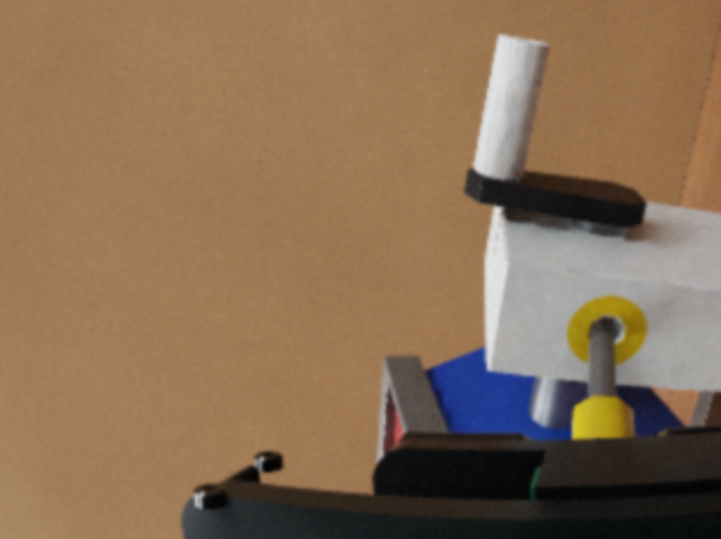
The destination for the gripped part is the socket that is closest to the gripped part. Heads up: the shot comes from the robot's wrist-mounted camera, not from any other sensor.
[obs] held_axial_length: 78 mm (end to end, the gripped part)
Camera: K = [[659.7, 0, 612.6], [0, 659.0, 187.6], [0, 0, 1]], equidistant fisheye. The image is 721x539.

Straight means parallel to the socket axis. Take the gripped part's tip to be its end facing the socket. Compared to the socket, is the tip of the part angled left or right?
Right.
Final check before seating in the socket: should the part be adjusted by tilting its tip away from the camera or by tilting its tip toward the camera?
It should be adjusted by tilting its tip 6° away from the camera.
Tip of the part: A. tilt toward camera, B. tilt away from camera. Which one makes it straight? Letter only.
B
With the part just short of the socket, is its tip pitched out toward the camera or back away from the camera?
Out toward the camera
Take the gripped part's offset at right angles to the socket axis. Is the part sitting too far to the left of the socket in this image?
Yes
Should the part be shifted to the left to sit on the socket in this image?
No
